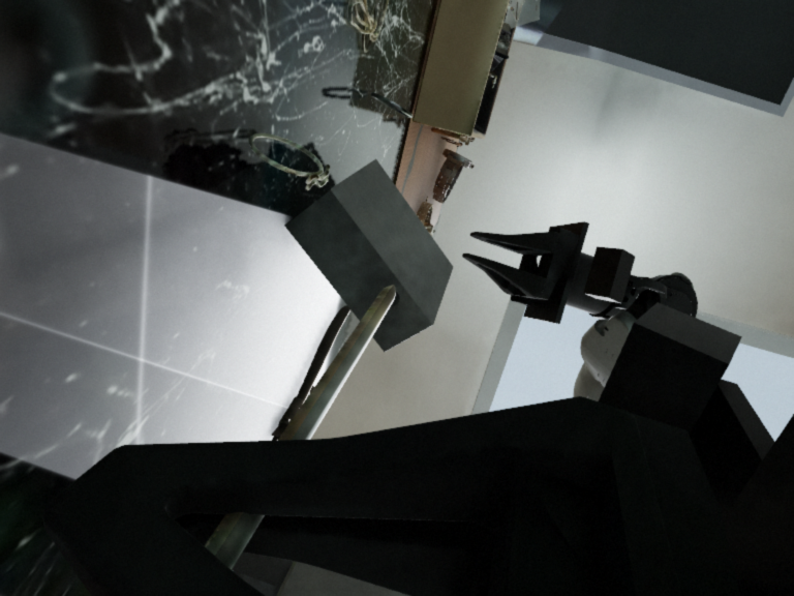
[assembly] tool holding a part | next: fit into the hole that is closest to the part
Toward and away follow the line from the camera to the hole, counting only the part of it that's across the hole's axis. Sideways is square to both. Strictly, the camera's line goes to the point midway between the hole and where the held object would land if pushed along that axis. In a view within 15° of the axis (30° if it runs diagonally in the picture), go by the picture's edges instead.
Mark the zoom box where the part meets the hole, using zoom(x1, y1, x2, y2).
zoom(350, 220, 460, 330)
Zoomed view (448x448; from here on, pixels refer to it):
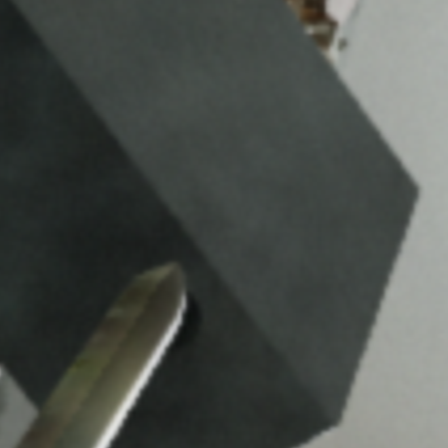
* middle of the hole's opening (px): (164, 316)
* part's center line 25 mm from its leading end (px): (98, 395)
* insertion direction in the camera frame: [0.22, -0.42, 0.88]
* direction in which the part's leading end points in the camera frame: [0.21, -0.37, 0.90]
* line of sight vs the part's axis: 24.4°
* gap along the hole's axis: 4.9 mm
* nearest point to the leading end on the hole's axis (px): (150, 340)
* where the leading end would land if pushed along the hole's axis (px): (189, 245)
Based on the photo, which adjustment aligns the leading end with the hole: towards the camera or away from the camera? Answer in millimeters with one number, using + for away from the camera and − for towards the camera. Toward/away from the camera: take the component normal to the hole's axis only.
7.0
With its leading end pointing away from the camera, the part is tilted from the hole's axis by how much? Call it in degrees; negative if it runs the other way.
2.9
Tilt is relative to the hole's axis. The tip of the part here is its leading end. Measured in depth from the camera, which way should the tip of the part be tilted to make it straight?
Toward the camera
